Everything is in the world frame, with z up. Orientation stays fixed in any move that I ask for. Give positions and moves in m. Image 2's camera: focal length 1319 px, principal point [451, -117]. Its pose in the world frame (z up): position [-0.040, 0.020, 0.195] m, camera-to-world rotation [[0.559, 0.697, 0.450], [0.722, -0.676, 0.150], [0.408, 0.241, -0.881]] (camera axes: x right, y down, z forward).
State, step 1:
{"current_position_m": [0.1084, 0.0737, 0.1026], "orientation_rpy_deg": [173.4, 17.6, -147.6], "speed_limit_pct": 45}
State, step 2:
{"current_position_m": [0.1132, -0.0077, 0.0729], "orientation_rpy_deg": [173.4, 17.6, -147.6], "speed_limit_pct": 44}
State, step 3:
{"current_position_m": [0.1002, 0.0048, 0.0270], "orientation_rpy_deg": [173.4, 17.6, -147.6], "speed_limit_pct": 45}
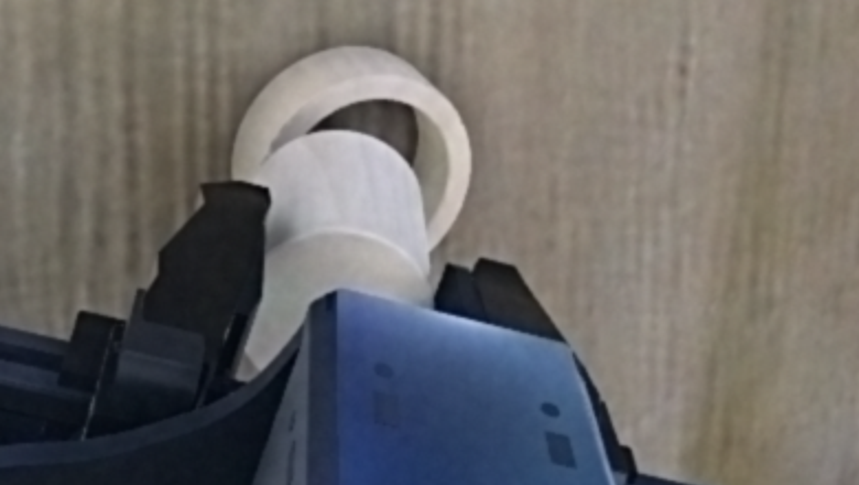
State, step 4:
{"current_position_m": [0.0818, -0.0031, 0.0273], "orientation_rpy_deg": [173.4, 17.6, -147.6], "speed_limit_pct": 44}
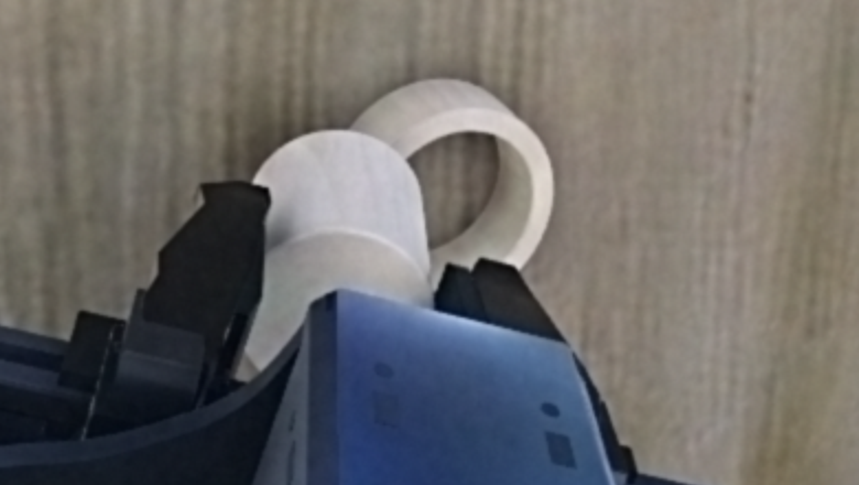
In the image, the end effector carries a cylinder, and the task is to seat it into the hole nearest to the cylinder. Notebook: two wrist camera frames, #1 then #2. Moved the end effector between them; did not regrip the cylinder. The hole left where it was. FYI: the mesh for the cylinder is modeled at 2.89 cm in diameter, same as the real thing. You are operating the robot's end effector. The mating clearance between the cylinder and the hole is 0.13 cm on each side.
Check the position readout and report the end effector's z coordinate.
0.0273
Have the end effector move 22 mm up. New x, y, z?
[0.0818, -0.0031, 0.0493]
